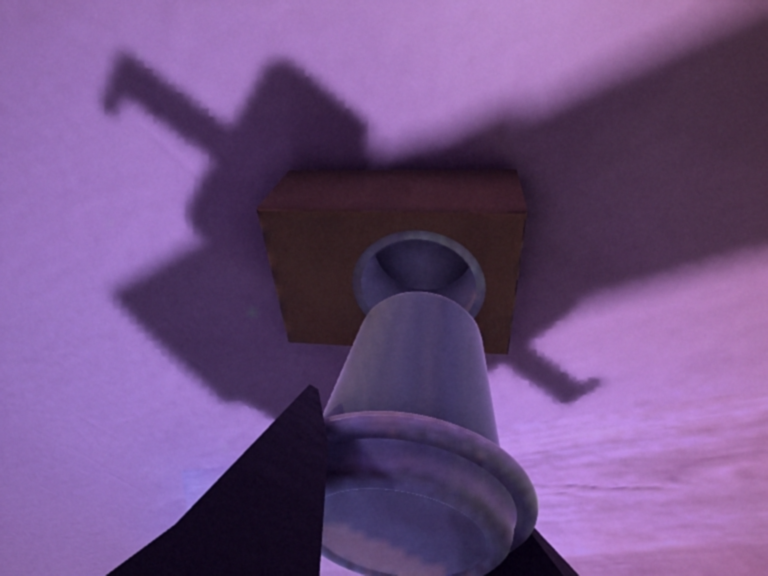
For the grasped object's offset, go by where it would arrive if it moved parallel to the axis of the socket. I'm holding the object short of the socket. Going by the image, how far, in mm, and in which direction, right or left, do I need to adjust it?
2.1 mm, left
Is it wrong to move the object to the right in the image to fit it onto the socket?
Yes
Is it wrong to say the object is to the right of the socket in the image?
No
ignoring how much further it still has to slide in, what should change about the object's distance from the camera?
make it farther
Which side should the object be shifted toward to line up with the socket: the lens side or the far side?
the far side
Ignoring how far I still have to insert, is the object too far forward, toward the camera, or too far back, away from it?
It's too far forward.
